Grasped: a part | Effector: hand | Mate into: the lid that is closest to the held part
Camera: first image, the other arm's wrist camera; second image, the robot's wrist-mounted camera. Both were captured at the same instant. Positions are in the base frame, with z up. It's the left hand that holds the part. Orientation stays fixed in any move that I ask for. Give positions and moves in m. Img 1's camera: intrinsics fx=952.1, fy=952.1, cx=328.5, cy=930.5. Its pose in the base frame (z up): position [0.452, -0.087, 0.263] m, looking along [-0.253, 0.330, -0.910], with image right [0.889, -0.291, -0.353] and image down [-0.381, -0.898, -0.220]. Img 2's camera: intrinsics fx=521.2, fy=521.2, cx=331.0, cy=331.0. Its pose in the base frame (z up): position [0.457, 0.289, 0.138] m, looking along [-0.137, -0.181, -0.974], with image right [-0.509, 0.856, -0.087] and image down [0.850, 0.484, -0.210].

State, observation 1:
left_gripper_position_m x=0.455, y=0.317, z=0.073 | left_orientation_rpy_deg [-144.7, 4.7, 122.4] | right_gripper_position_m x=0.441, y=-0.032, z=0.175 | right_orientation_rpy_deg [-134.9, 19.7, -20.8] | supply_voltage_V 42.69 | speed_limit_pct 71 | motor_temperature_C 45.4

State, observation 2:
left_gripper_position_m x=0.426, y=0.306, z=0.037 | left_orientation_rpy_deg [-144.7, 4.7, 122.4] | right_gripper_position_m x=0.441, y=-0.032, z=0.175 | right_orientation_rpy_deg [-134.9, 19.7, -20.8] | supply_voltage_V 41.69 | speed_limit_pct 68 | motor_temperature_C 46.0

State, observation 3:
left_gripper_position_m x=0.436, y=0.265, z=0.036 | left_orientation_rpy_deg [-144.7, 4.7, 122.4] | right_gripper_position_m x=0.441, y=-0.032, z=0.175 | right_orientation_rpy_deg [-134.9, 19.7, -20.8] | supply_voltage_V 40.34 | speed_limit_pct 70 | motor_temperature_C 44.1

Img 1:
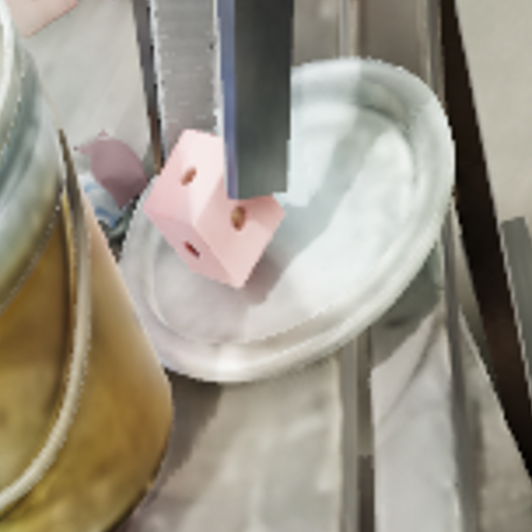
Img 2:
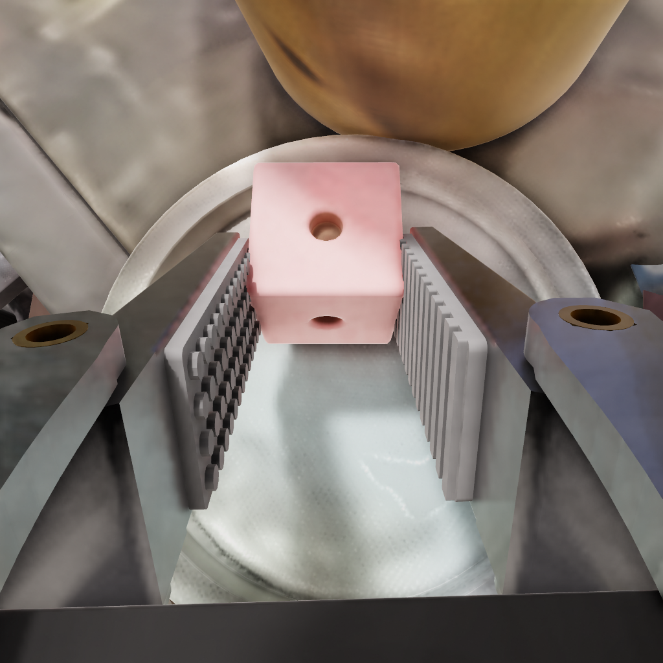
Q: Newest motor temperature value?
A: 44.1 C
